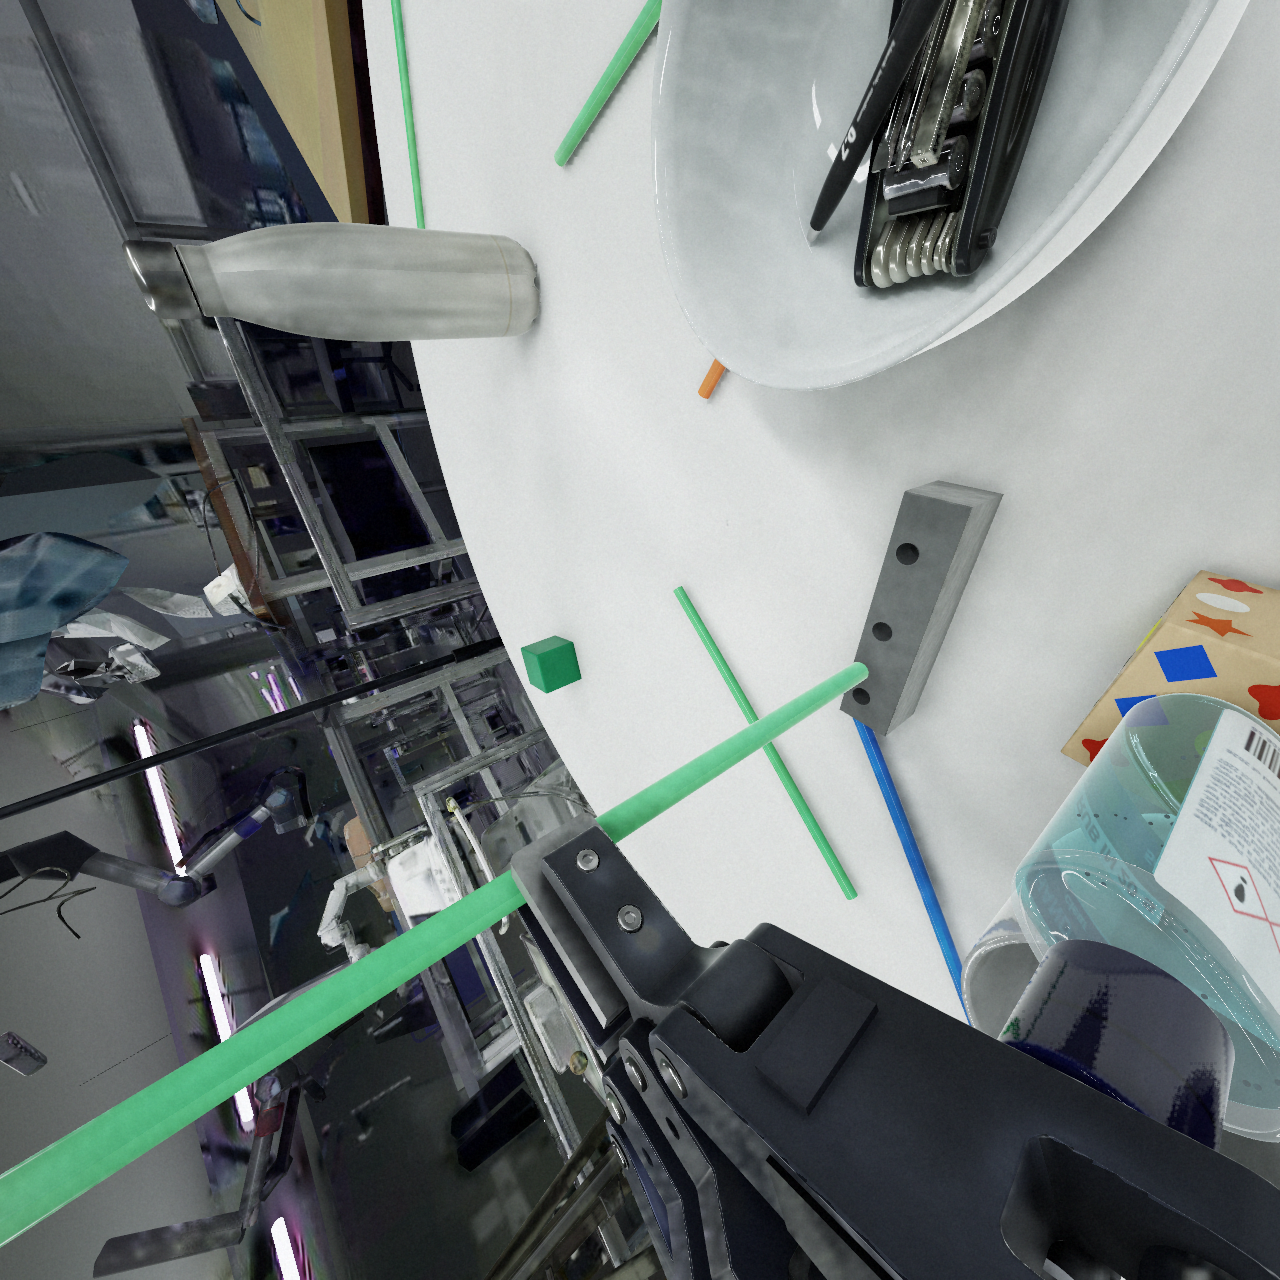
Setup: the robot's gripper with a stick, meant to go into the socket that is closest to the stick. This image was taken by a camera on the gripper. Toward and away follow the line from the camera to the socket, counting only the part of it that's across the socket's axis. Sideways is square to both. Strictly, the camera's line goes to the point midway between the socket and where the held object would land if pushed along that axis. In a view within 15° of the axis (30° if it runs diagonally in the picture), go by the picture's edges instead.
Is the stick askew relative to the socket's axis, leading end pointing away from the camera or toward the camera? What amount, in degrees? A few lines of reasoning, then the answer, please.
If it were straight, the stick would be seen about 39° from end-on
It's seen about 34° from end-on
Its tail end leans 39 - 34 = 5° toward the camera, so its leading end points away from the camera
Answer: Away, 5°
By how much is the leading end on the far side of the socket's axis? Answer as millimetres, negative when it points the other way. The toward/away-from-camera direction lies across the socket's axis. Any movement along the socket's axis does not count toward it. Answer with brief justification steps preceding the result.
Leading end at [858, 671], socket at [882, 631]
Gap along the axis ≈ 33.9 mm
Pushed straight in, it lands at [901, 644]
Its miss has a component of 7.7 px toward the camera
Scale that way ≈ 1.96 px/mm
Offset = 7.7 / 1.96 = 3.9 mm
Answer: -3.9
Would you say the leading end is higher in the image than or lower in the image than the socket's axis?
Lower
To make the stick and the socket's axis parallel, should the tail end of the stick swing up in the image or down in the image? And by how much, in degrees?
0°
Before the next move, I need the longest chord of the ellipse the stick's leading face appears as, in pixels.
21 px
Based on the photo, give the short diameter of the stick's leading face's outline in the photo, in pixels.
17 px
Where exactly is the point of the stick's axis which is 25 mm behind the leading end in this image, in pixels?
[826, 691]
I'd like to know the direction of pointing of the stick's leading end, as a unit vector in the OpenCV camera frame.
[0.76, -0.28, 0.58]
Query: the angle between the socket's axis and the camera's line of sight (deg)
35°
